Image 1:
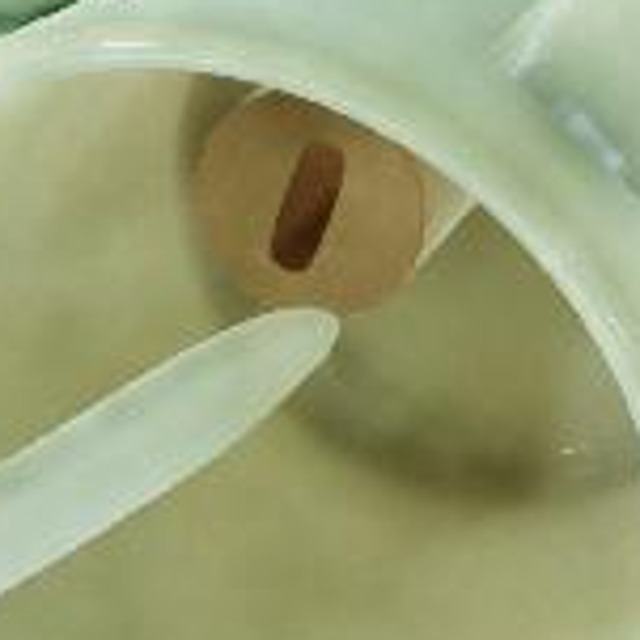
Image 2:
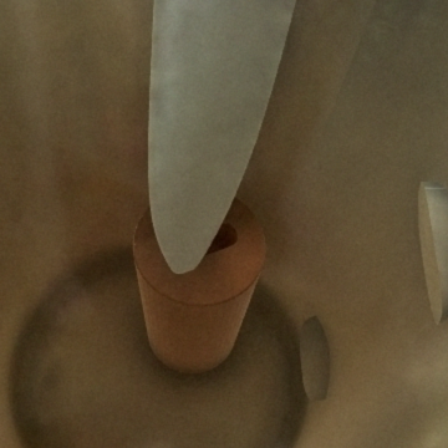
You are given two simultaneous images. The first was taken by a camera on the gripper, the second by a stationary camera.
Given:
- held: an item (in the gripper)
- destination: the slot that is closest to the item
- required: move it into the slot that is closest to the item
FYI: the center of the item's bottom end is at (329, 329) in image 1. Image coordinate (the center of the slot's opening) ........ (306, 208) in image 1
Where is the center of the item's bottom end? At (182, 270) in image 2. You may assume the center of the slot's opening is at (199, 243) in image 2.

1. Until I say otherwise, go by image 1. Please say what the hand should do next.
Tilt the item's back end 3 degrees to the right and 8 degrees toward the bottom of the picture, pivoting on its leading end. Move the item 5.4 mm to the left and 8.4 mm toward the top of the picture. Then guide it straight in.
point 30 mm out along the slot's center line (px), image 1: (185, 318)
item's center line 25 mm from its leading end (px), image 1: (216, 395)
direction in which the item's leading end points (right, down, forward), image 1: [0.39, -0.26, 0.88]
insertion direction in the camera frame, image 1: [0.35, -0.39, 0.85]
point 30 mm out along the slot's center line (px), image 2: (211, 117)
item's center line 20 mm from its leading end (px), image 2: (197, 175)
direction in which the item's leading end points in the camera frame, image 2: [-0.12, 0.42, 0.90]
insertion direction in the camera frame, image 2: [-0.05, 0.30, 0.95]
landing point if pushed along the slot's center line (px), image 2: (181, 293)
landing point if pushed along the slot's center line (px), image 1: (359, 297)
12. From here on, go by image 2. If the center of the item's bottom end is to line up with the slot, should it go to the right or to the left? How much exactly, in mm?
2.6 mm right
